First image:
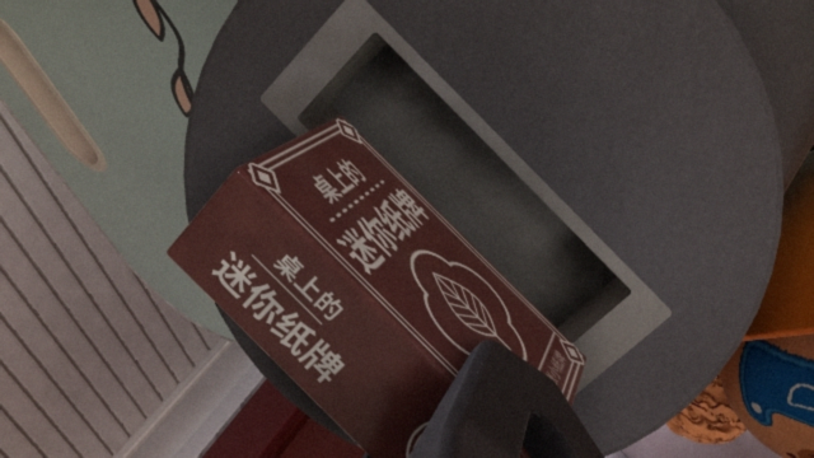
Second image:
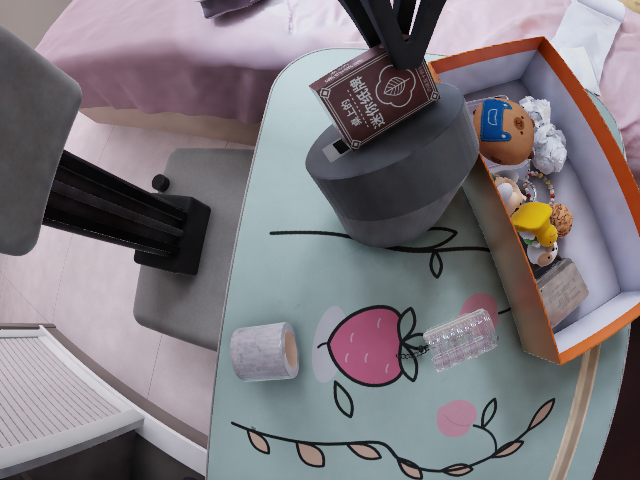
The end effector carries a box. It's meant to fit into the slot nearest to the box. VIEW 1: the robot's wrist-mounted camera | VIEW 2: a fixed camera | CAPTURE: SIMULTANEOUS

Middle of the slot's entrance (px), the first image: [461, 203]
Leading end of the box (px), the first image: [430, 269]
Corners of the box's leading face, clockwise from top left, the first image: [341, 113], [588, 358], [515, 419], [279, 185]
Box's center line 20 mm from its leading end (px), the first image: [396, 309]
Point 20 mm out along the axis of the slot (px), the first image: [437, 230]
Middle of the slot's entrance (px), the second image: [379, 122]
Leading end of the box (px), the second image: [391, 119]
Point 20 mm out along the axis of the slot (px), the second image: [365, 95]
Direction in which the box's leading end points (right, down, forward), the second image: [0.50, 0.62, 0.61]
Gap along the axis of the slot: 2.8 mm
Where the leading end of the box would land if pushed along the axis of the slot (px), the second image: [393, 123]
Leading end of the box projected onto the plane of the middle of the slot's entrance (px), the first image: [433, 265]
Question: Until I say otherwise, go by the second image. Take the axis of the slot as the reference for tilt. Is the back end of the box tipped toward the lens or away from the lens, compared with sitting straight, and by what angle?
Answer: Toward the lens, 4.4°
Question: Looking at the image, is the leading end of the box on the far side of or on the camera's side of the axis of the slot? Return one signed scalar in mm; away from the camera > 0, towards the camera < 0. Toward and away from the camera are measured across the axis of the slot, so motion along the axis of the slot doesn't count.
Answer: -10.7
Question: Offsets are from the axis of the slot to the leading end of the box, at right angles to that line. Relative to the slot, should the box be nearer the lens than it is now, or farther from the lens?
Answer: Farther
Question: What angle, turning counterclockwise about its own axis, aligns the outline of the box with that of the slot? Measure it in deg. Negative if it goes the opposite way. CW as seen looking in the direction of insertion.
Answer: -1.0
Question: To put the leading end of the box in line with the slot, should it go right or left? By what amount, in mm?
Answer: 7.3 mm left
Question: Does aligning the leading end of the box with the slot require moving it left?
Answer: Yes
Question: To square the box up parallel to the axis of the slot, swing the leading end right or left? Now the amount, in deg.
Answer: 0.6° right
